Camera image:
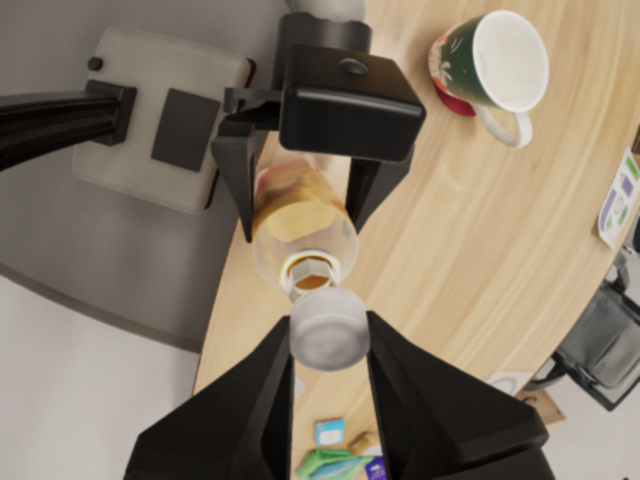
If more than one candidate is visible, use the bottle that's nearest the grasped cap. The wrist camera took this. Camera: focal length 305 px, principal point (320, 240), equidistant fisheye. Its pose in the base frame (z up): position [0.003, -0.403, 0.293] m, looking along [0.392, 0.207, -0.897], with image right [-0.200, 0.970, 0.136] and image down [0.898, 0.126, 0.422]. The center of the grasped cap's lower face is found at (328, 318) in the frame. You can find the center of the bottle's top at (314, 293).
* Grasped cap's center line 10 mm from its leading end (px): (329, 336)
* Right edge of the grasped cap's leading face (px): (366, 312)
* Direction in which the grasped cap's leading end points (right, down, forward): [-0.02, -0.42, 0.91]
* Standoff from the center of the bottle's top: 24.7 mm
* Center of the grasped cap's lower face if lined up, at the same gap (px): (321, 329)
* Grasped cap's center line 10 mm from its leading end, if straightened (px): (332, 335)
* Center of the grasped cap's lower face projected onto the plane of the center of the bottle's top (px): (319, 283)
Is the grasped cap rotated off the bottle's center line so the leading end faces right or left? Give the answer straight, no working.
Right
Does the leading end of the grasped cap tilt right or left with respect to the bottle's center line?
Right
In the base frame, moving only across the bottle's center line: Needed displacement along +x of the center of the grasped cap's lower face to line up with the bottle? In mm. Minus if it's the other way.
5.7
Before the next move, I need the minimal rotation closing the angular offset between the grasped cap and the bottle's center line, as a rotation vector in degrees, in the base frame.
[-7, -1, 0]
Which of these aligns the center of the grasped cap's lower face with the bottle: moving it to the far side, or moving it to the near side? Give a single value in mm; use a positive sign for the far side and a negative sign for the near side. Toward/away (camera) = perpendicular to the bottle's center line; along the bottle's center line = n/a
4.7
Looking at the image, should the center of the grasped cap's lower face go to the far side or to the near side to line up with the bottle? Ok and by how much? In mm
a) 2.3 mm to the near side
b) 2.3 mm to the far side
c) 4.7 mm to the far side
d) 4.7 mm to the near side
c
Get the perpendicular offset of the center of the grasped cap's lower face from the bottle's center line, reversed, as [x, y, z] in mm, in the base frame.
[5.7, -1.4, 0.0]
